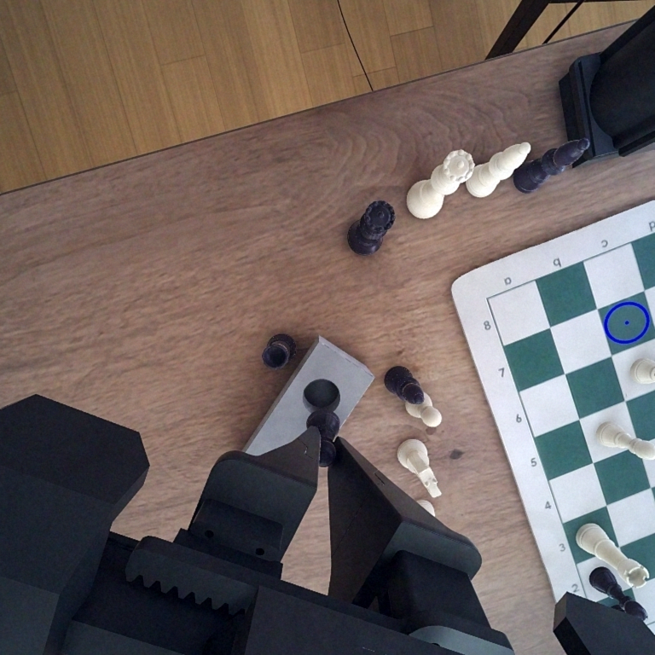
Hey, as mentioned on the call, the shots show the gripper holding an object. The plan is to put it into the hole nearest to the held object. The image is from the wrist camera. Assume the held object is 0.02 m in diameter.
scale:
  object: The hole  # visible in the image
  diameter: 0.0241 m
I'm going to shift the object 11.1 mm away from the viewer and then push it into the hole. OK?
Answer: Not yet. That move goes the wrong way. Swing the object's tail end 9 deg toward the viewer, pivoting on its leading end. Shift the object 11.1 mm toward the viewer. Then guide it straight in.
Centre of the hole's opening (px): [321, 397]
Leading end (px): [323, 424]
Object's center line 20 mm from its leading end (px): [323, 446]
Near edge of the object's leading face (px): [322, 408]
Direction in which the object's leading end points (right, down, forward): [-0.02, -0.24, 0.97]
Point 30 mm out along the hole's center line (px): [322, 416]
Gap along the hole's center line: 15.0 mm
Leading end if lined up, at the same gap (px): [321, 405]
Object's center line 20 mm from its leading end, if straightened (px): [324, 440]
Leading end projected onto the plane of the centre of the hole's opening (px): [322, 414]
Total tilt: 9 deg
